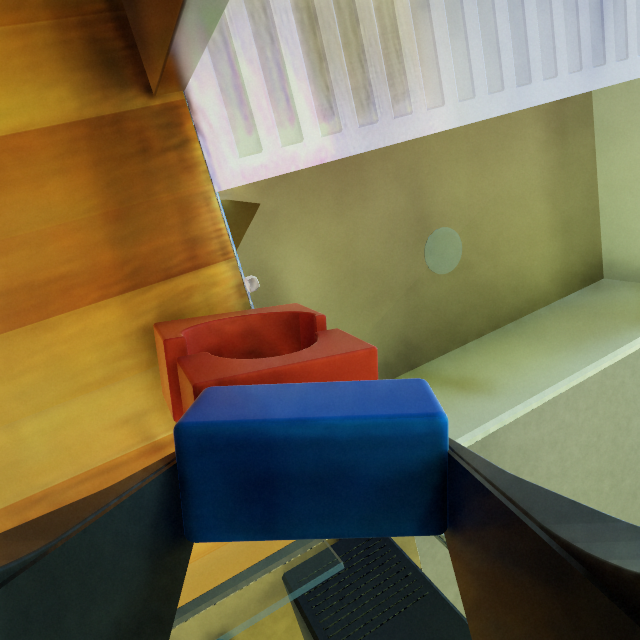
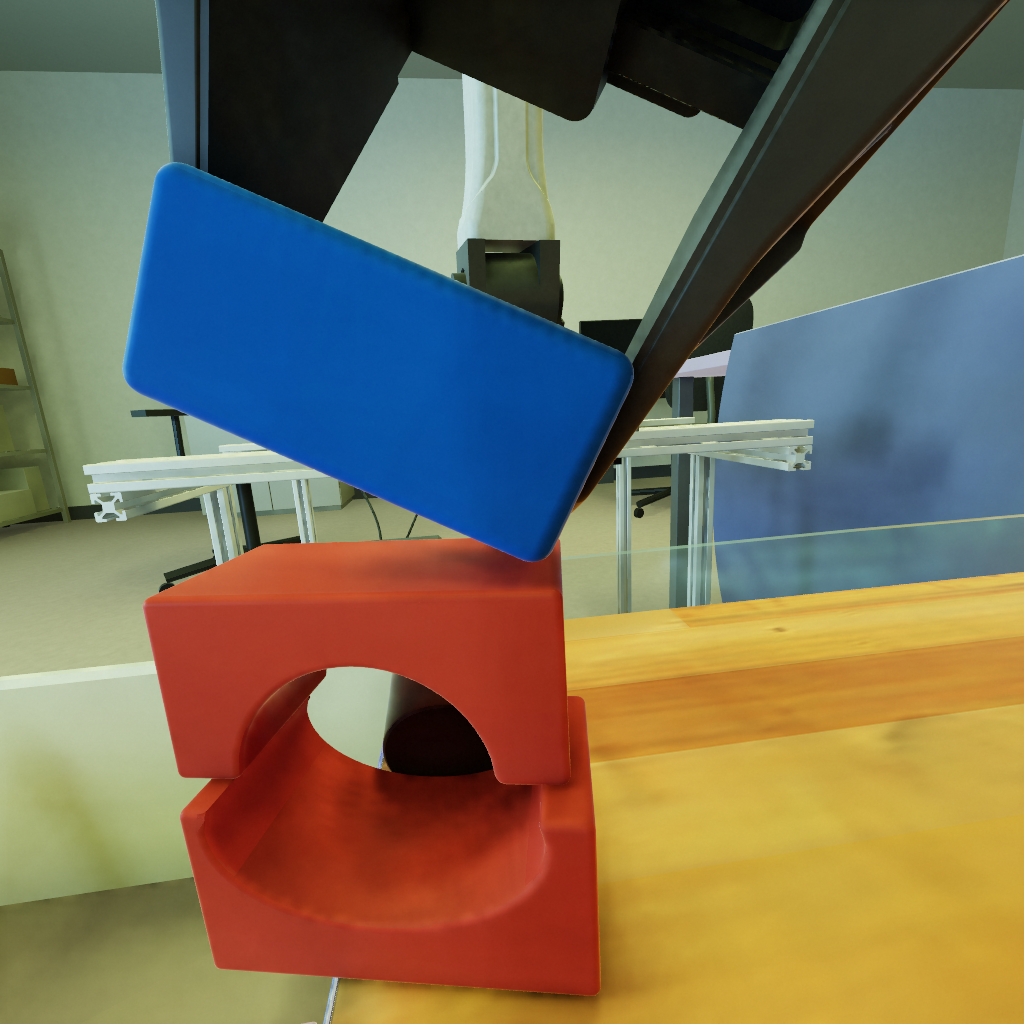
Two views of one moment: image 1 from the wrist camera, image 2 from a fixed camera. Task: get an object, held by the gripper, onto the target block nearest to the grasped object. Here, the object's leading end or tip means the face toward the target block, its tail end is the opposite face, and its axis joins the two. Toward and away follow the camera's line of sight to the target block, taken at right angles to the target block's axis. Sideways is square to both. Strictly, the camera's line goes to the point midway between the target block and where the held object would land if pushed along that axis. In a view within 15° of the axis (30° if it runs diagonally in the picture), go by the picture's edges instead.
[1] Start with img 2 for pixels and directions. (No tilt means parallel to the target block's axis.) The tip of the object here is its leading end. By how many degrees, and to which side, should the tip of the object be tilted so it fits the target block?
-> 23° to the right

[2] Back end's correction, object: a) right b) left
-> b

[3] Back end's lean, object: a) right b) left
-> a

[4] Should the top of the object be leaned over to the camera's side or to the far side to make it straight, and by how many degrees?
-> To the far side, 14 degrees.
